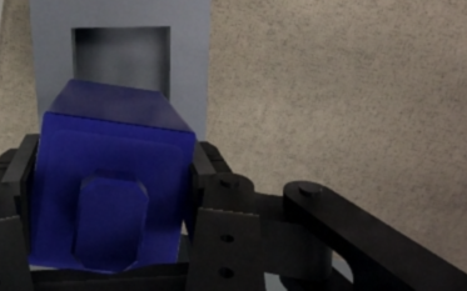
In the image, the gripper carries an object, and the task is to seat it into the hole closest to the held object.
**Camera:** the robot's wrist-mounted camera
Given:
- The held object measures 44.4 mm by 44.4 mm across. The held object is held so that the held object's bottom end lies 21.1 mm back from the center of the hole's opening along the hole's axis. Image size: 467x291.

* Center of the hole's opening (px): (121, 74)
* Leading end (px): (108, 131)
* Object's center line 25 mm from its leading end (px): (109, 146)
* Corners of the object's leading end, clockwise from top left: (69, 78), (162, 91), (148, 183), (55, 171)
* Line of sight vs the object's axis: 14°
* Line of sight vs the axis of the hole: 20°
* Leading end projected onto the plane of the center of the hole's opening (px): (109, 112)
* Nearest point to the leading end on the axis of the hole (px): (122, 89)
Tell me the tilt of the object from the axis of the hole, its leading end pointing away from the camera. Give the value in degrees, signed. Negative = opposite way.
14
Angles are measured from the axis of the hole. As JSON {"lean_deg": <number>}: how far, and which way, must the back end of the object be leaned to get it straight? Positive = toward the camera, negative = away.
{"lean_deg": -14}
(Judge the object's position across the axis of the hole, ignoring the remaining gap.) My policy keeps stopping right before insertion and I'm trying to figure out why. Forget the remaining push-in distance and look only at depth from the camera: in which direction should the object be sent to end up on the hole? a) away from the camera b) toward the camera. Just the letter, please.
b
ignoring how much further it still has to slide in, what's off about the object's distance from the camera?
it's too far
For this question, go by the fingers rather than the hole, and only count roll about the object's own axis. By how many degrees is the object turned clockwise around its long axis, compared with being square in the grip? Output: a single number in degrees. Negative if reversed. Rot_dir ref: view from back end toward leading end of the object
10
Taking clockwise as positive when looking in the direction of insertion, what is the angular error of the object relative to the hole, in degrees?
10°
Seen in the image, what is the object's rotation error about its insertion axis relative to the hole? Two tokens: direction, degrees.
clockwise 10
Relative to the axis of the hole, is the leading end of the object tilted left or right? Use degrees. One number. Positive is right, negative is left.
-1
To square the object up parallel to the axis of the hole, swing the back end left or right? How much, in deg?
1° left
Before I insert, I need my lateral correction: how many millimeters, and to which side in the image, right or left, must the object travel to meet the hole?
6 mm, right
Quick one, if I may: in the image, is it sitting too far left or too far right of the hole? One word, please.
left
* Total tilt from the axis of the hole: 14°
